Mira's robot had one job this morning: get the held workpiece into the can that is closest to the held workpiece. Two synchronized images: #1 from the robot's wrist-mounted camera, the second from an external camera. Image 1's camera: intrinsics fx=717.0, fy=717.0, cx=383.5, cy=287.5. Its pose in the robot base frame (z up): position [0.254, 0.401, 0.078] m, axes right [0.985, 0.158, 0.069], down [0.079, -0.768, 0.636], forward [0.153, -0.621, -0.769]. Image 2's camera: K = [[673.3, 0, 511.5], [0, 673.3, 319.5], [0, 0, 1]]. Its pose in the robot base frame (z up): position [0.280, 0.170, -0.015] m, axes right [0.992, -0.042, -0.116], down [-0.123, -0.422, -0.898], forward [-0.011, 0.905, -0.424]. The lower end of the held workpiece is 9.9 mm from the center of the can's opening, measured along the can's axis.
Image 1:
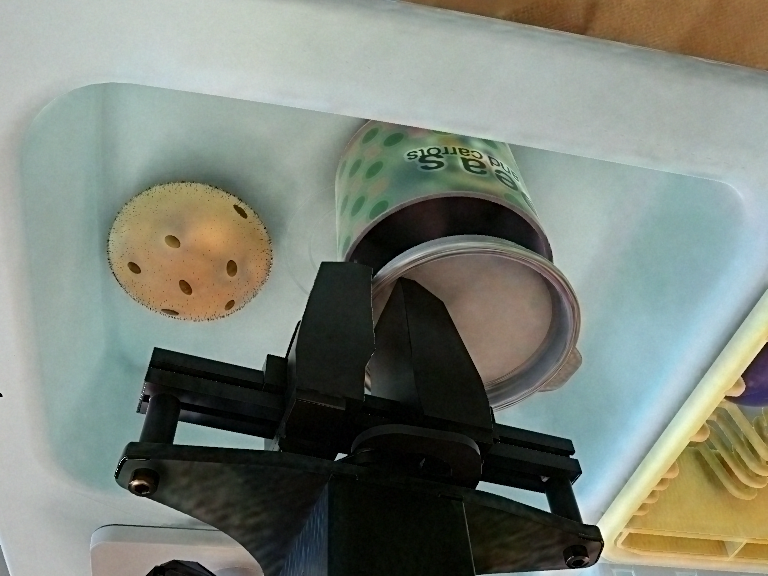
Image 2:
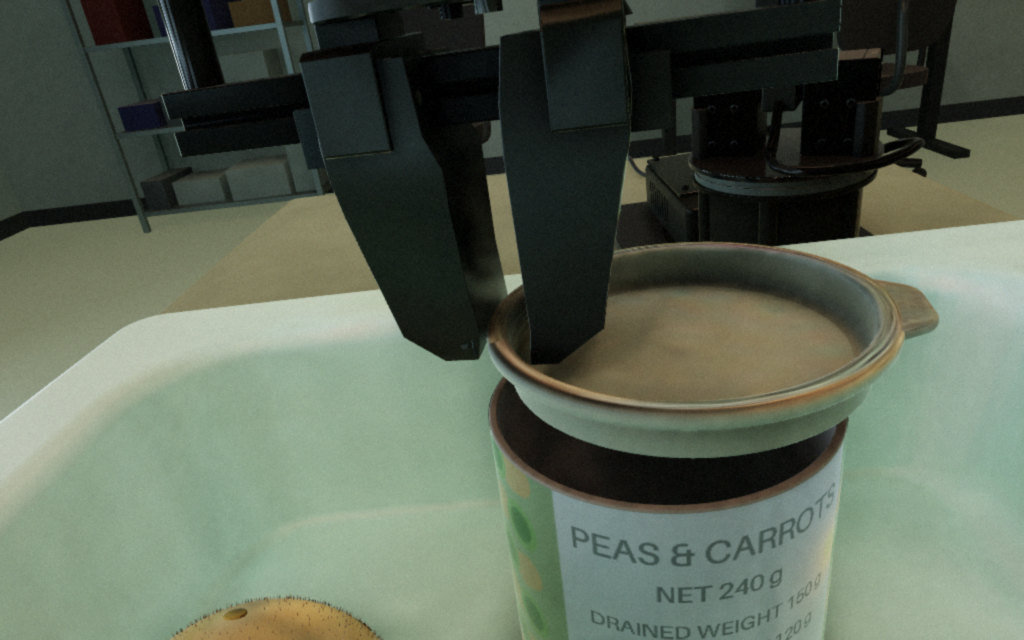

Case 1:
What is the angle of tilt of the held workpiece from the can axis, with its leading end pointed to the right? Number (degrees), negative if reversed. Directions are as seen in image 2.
1
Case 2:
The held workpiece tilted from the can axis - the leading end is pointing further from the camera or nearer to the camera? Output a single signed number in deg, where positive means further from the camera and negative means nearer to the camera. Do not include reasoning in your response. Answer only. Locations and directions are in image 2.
-1
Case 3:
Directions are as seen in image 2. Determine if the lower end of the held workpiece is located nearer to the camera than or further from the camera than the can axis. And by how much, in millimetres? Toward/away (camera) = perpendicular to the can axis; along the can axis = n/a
Nearer, 3.5 mm
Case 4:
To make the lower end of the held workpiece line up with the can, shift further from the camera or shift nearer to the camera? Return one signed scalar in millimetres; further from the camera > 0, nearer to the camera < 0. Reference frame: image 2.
3.5
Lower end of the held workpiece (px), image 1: x=458, y=318
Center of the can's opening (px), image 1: x=446, y=284
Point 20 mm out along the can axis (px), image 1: x=456, y=330
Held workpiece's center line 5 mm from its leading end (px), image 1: x=461, y=330
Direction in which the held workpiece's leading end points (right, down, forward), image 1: [-0.06, -0.62, 0.78]
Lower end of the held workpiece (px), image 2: x=681, y=355
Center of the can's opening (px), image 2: x=658, y=393
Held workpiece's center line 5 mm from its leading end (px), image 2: x=680, y=329
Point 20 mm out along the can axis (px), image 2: x=655, y=293
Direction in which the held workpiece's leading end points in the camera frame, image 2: [0.13, 0.90, 0.41]
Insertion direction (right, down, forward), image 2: [0.12, 0.90, 0.42]
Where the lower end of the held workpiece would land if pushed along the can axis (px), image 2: x=682, y=404
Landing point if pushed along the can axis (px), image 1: x=453, y=296
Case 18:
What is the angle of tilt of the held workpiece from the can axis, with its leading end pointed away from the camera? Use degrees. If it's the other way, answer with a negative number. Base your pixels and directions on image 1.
1
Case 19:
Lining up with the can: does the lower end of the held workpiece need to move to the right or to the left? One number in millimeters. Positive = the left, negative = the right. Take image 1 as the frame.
1.3
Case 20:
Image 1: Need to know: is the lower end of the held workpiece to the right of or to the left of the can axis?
Right
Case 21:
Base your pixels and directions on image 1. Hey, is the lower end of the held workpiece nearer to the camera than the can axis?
No
